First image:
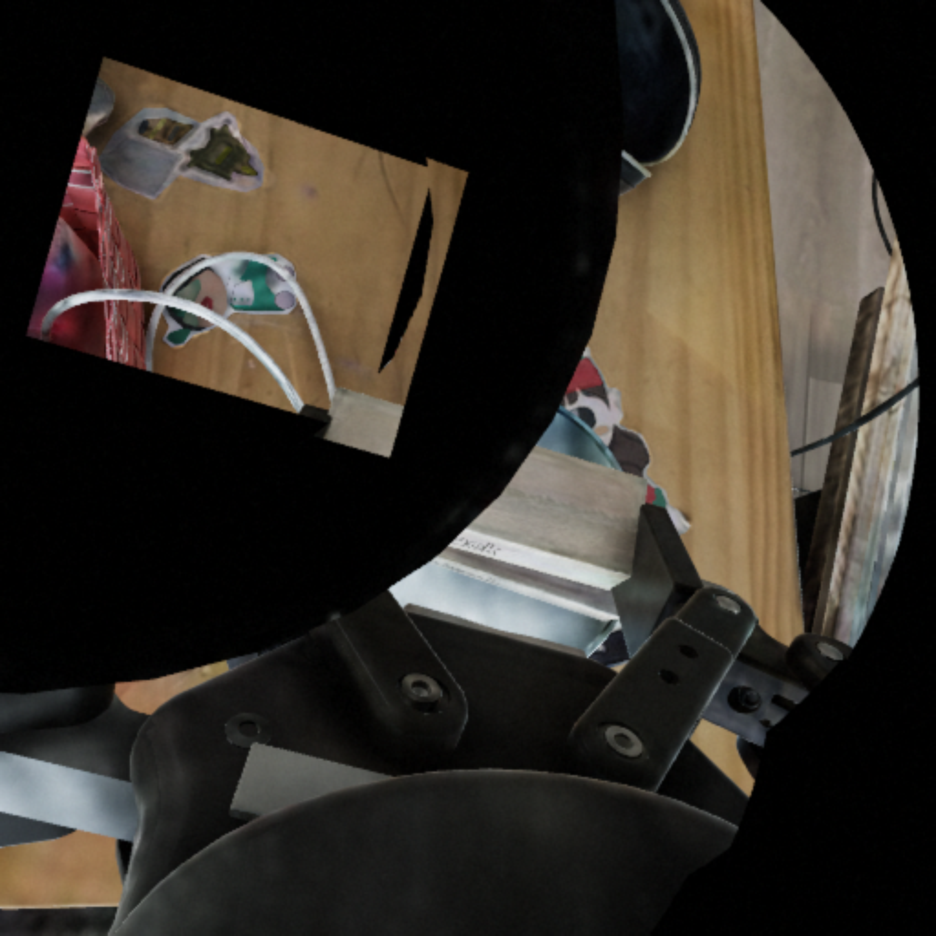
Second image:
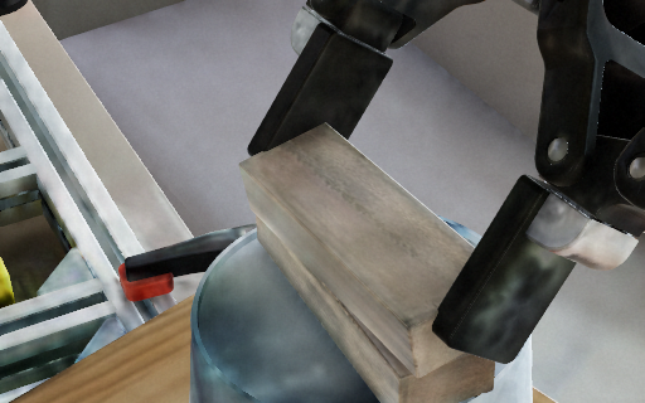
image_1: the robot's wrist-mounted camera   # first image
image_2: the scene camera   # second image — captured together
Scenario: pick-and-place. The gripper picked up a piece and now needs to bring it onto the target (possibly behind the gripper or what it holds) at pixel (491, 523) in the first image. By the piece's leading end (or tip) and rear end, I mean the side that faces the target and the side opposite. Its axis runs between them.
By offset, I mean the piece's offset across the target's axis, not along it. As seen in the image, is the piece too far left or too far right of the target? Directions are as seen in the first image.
Too far left
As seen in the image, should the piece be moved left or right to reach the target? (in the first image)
Right
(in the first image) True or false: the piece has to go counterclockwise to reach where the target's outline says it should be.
False.
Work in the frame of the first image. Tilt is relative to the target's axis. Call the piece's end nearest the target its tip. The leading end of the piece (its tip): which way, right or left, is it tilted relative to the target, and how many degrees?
Left, 5.2°
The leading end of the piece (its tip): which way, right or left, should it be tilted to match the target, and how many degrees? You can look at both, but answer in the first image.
Right, 5.2°
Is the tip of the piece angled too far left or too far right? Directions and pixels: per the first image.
Too far left
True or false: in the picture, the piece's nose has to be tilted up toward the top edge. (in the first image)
True
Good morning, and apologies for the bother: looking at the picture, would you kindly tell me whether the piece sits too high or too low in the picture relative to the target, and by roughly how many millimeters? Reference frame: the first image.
Too high, by 4.2 mm
